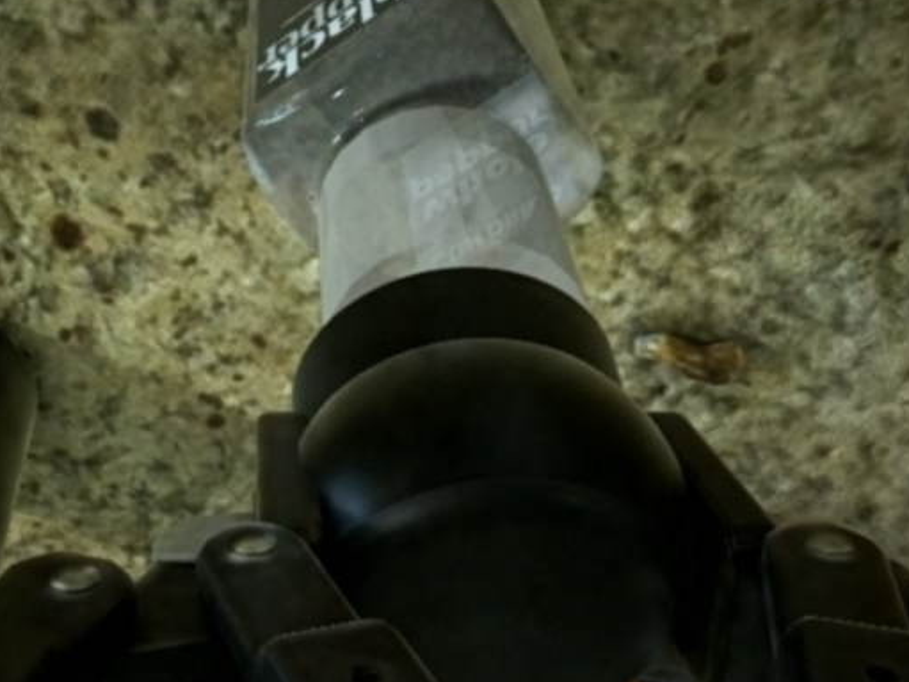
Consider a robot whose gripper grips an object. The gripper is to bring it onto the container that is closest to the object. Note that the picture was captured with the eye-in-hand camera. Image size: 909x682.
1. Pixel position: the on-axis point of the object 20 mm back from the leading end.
(470, 495)

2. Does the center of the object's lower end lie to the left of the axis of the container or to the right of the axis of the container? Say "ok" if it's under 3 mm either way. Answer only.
ok

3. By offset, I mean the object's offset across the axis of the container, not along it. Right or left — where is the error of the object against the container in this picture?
Left

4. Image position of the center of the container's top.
(457, 347)

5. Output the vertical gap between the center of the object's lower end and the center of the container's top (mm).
13.5 mm

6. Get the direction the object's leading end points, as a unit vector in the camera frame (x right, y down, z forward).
[0.01, -0.61, 0.79]

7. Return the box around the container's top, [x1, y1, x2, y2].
[324, 237, 592, 444]

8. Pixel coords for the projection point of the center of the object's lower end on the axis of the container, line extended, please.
(467, 404)

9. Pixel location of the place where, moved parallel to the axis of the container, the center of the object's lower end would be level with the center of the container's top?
(442, 341)

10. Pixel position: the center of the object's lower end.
(452, 397)

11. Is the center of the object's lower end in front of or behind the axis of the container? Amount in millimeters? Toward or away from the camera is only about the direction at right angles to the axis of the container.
In front, 1.8 mm

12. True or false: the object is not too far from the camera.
True

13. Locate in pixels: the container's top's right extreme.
(593, 325)

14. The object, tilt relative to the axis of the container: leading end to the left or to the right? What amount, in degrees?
Left, 1°

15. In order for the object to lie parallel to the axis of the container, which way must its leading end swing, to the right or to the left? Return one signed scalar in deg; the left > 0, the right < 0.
-1
